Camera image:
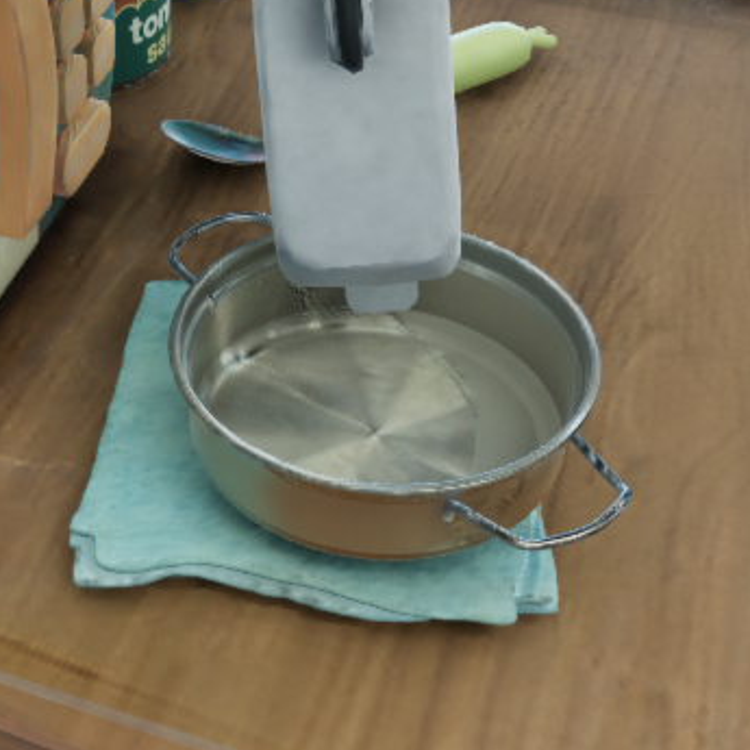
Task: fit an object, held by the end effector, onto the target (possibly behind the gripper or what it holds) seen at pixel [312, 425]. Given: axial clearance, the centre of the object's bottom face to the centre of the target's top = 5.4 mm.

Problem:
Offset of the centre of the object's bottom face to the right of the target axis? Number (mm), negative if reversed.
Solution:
15
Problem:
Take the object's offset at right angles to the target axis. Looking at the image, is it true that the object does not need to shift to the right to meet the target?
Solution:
Yes
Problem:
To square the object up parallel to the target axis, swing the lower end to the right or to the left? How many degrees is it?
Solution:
1° left
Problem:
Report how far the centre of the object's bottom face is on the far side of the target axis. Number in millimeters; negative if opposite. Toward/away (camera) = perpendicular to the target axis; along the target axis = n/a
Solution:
-7
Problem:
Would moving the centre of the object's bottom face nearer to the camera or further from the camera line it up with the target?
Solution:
further
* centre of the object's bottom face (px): [372, 435]
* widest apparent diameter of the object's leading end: 354 px
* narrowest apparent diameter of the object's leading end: 237 px
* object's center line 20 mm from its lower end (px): [377, 374]
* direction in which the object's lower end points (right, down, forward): [0.07, 0.78, 0.62]
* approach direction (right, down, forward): [0.05, 0.78, 0.63]
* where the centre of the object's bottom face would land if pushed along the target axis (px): [370, 450]
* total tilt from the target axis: 1°
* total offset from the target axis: 16 mm
